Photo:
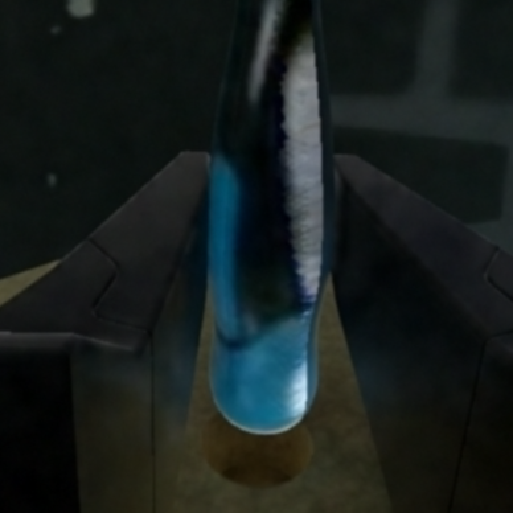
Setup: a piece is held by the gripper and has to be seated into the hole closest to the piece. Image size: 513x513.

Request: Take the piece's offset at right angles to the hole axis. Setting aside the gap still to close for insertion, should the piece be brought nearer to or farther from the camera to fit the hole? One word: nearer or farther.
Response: nearer
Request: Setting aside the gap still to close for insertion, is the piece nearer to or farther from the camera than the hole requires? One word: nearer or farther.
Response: farther
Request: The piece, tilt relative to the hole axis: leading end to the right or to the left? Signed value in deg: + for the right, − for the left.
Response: -0.9
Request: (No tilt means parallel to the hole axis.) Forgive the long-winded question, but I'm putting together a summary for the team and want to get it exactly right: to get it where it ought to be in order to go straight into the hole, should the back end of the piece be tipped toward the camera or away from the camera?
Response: Away
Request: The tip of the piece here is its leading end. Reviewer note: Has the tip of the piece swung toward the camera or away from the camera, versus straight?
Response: The tip has swung 4.2° away from the camera.
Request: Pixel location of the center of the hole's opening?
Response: [256, 441]
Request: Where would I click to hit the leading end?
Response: [261, 405]
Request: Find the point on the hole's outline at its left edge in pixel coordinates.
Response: [200, 438]
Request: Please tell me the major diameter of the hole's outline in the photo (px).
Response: 113 px
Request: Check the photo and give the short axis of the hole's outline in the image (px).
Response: 84 px
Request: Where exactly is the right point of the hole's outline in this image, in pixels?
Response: [313, 445]
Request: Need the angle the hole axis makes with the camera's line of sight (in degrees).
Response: 47.9°
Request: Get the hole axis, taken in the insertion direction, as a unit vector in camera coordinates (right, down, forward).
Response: [0.00, 0.96, 0.28]
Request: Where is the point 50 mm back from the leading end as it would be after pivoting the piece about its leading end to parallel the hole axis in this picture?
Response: [269, 111]
